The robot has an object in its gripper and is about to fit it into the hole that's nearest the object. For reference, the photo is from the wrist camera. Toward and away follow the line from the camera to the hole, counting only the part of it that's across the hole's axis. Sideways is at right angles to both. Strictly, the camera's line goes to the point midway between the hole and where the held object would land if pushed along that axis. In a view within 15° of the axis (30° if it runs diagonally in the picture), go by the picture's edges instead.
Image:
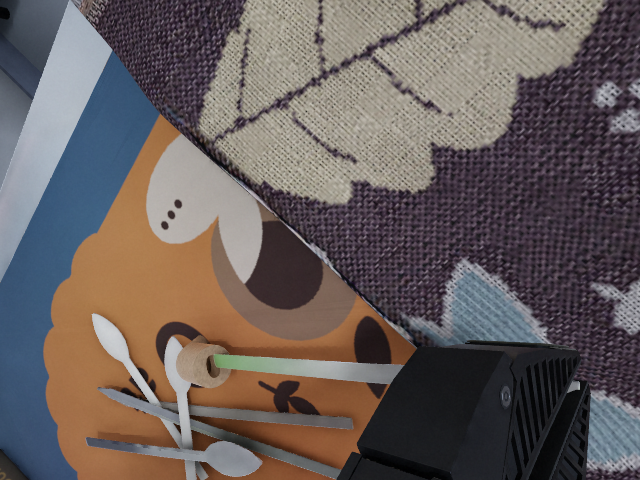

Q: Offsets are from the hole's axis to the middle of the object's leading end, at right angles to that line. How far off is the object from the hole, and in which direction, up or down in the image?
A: 3.6 mm up

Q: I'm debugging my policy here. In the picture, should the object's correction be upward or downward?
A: Downward

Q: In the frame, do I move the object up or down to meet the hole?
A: down

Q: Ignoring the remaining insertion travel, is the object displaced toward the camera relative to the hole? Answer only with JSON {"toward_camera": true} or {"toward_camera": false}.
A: {"toward_camera": true}

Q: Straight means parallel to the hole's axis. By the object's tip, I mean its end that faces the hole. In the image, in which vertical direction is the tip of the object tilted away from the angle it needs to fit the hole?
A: Down

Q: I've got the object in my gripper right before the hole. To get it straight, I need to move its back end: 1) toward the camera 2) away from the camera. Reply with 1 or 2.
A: 1

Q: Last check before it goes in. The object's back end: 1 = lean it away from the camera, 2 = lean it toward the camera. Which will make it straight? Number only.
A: 2
